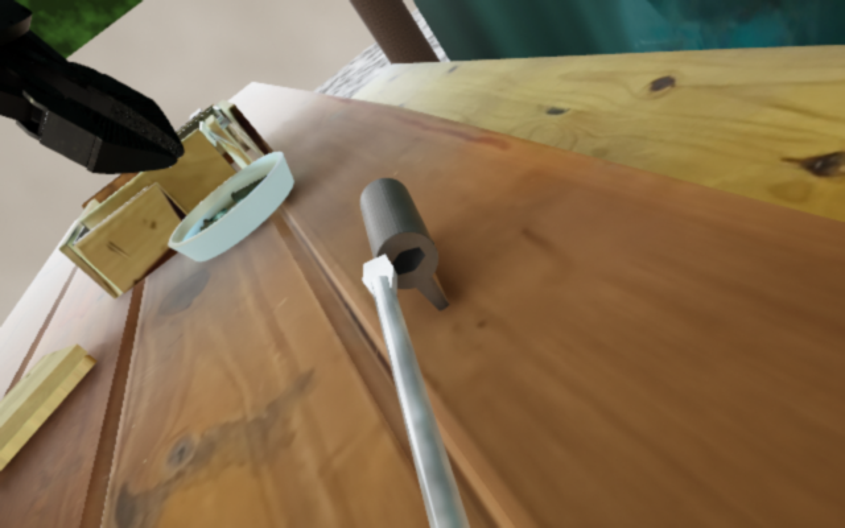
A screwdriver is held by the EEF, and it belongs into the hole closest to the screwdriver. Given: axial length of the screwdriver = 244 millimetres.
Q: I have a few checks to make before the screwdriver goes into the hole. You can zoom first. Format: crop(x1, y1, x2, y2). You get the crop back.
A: crop(300, 200, 450, 350)
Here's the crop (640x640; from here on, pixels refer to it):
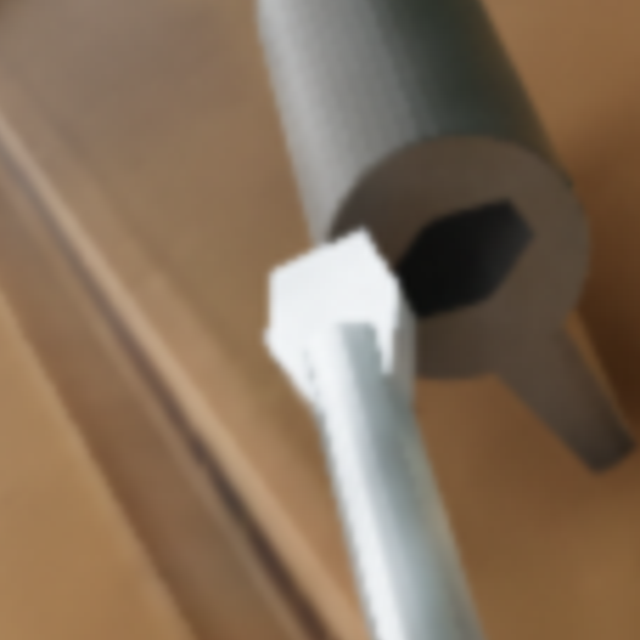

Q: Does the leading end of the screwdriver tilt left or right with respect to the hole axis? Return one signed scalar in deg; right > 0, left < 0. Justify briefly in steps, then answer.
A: Leading end at [320, 256]
30 mm back along its center line: [378, 464]
If it were straight, that would be at [373, 463]
The difference has a component of 4.1 px right
At about 16.52 px/mm, that's 4.1 / 16.52 = 0.2 mm
Its tail end leans asin(0.2 / 30) = 0° that way
So: 0

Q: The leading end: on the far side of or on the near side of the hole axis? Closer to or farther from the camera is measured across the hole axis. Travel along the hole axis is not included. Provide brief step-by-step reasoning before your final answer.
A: Leading end at [320, 256], hole at [458, 260]
Gap along the axis ≈ 1.7 mm
Pushed straight in, it lands at [317, 246]
Its miss has a component of 56.4 px to the near side
Scale that way ≈ 12.59 px/mm
Offset = 56.4 / 12.59 = 4.5 mm
So: near side

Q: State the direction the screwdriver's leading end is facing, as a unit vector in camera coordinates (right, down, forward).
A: [-0.19, -0.42, 0.89]

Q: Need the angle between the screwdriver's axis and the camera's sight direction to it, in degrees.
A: 26

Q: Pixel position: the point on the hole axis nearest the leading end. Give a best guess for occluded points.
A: [461, 270]

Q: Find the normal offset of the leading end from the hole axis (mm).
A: 10.4
